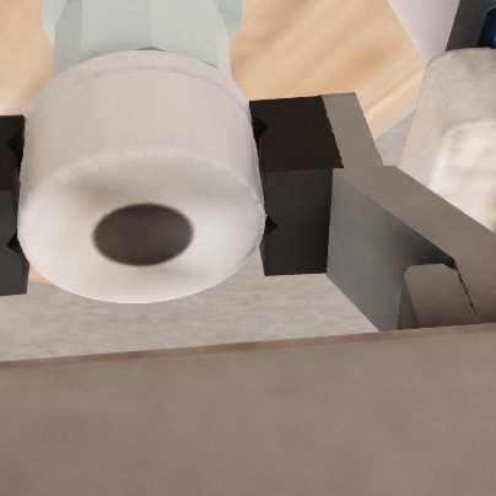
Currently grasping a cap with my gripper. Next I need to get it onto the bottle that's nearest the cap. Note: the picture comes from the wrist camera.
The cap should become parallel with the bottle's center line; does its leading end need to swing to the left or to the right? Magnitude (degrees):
right, 1 deg
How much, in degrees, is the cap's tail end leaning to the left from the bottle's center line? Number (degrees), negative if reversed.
-1
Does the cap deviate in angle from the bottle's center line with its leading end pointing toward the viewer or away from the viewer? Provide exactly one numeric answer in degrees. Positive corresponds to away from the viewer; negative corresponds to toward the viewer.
10
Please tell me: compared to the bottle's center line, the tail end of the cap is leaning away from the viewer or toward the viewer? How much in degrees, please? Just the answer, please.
toward, 10 deg
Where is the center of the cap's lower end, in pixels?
(139, 131)
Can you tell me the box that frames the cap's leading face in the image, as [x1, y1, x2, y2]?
[24, 47, 251, 203]
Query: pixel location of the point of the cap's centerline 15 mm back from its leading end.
(142, 219)
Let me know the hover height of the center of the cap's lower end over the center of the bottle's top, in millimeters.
5.1 mm
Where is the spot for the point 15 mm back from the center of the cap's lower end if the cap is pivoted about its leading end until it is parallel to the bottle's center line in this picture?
(140, 231)
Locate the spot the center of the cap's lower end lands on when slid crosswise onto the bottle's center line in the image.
(144, 132)
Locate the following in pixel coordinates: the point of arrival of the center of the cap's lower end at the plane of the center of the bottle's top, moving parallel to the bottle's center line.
(138, 100)
